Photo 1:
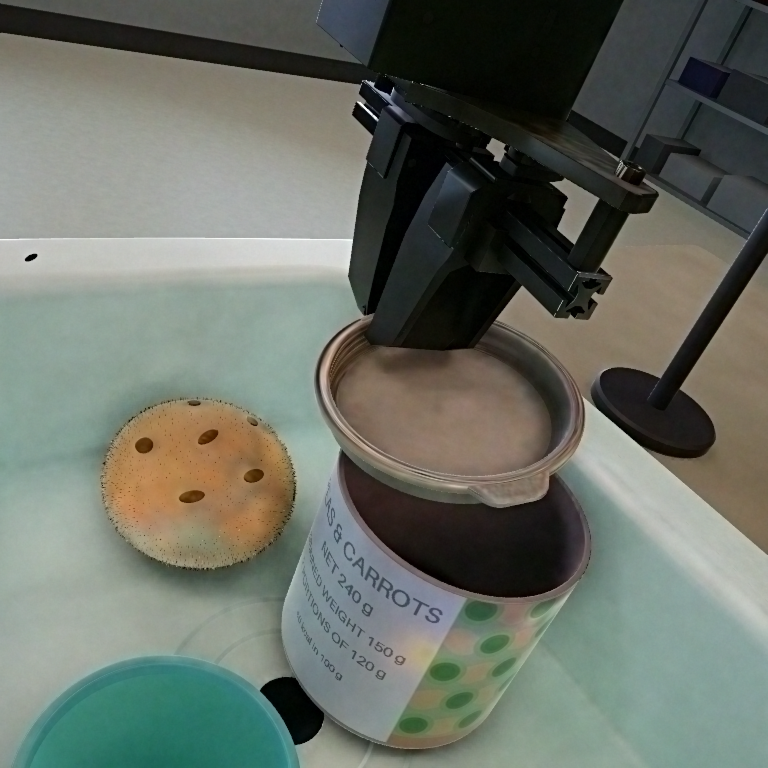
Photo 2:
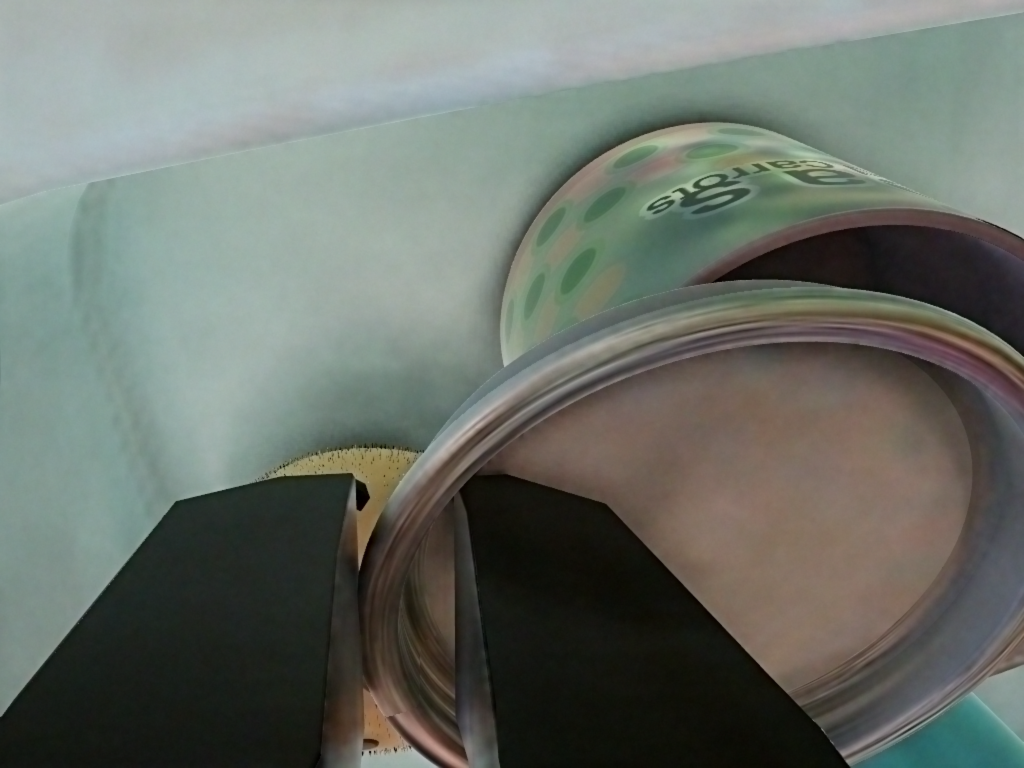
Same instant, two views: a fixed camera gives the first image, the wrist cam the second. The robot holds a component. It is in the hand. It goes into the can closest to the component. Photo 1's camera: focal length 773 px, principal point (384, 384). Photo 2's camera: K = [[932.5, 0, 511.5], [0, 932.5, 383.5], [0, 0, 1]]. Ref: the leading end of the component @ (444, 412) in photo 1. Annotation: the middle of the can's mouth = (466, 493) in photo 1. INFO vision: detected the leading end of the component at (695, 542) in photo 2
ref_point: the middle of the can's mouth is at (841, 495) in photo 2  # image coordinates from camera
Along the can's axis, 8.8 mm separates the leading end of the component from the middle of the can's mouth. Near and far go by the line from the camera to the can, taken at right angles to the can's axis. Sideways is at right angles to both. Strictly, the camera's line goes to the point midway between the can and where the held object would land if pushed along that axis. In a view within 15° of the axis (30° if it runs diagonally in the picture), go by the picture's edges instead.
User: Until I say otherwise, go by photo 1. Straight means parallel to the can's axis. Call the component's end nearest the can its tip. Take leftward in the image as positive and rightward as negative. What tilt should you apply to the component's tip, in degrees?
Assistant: 7.7°
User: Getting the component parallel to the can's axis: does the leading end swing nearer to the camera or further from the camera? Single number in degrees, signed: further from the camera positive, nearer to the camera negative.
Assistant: -9.5
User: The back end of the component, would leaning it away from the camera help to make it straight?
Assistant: Yes
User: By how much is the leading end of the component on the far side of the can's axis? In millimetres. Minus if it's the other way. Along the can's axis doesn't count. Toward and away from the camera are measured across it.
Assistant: 13.7
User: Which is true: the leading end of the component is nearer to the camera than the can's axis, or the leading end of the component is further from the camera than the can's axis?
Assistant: further
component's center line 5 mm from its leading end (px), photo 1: (447, 397)
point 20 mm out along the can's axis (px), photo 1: (499, 429)
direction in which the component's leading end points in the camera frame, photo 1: [-0.12, 0.75, 0.64]
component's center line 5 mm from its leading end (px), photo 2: (711, 581)
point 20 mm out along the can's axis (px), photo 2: (940, 610)
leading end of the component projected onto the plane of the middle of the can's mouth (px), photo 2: (671, 496)
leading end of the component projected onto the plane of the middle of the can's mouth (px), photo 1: (431, 439)
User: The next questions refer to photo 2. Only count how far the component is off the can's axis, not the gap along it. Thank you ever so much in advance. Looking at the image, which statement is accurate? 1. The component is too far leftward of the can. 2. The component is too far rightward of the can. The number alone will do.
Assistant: 1
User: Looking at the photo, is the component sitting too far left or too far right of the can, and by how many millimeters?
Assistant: Too far left, 14.8 mm
